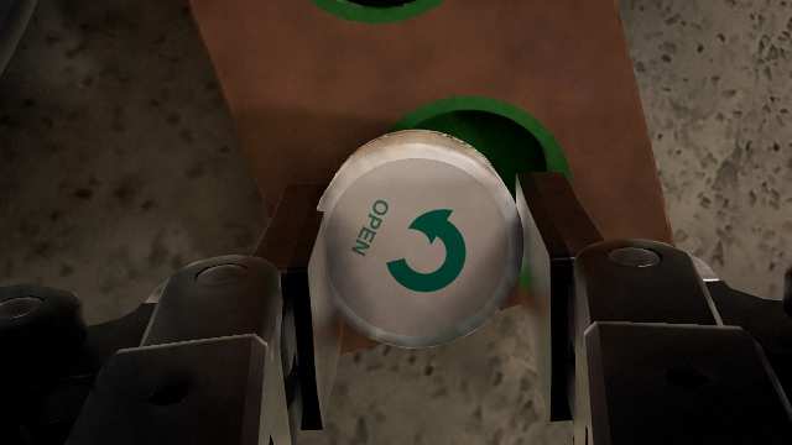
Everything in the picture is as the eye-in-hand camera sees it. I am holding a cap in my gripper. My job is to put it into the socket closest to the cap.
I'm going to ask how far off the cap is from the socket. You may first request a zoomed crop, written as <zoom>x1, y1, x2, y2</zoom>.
<zoom>350, 5, 790, 445</zoom>
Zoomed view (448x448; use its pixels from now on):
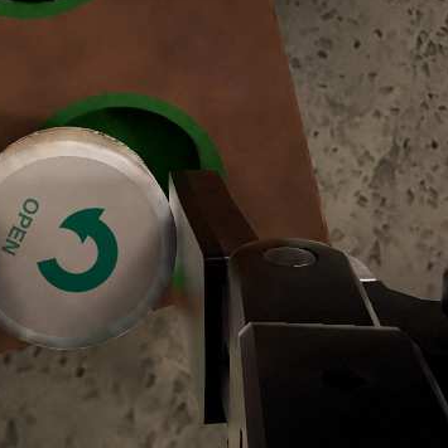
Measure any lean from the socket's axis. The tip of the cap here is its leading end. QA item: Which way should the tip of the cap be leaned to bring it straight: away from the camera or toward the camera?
The tip should be leaned 7° toward the camera.
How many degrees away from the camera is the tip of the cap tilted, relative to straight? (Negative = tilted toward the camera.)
7°
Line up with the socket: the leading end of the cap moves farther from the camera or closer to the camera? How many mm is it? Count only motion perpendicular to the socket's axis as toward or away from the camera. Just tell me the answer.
closer, 0.6 mm
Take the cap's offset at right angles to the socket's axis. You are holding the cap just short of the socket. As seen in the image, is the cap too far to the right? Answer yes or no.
No
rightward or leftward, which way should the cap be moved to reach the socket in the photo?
rightward
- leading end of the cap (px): (68, 218)
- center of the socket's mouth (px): (118, 196)
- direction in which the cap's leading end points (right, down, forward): [0.04, -0.17, 0.98]
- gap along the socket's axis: 9.6 mm
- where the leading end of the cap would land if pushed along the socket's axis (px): (68, 203)
